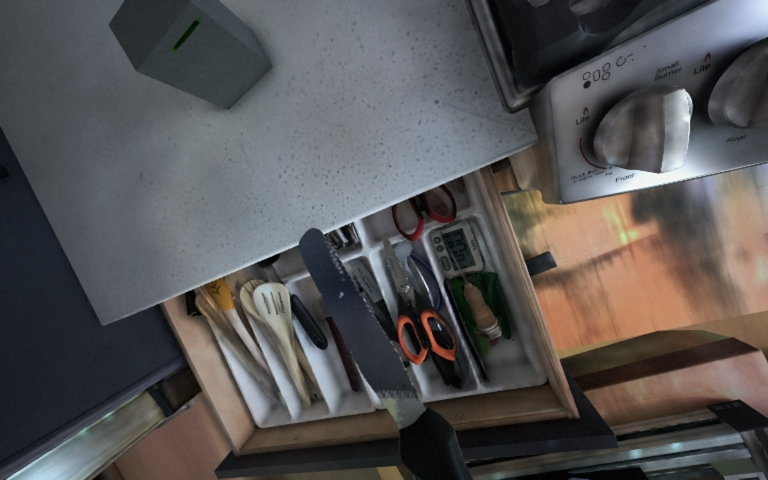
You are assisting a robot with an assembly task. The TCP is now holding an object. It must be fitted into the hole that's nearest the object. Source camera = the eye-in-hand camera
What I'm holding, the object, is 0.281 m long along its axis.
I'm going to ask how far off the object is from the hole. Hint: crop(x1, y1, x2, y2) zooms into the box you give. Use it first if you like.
crop(50, 0, 460, 410)
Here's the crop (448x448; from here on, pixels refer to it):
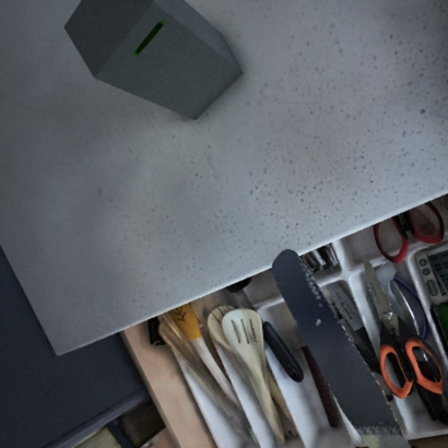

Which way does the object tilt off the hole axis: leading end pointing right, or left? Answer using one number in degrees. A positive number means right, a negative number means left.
0

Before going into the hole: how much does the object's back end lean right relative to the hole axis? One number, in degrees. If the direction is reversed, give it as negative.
0

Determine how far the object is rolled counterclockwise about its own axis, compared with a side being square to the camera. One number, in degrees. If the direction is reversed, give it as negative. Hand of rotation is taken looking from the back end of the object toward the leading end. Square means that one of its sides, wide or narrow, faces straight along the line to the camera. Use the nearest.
+34

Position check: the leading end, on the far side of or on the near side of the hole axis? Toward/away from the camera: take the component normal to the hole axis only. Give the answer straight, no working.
far side

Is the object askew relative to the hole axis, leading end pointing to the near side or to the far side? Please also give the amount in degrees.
far side, 27°

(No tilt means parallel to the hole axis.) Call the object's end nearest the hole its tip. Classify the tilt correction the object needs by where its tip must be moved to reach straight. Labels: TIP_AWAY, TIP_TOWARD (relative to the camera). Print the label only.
TIP_TOWARD

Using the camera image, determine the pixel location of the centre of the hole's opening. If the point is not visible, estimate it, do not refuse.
(148, 38)

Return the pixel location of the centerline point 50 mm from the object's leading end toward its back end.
(309, 308)

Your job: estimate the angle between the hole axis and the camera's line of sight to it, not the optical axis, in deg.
43°

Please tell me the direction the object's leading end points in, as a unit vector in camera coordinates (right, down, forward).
[-0.56, -0.73, 0.40]

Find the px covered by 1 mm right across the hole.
1.5

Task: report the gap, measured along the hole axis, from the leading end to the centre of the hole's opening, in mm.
177.2 mm

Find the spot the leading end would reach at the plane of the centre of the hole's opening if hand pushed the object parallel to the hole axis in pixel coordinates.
(155, 44)

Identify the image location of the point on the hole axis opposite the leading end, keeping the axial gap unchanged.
(275, 255)
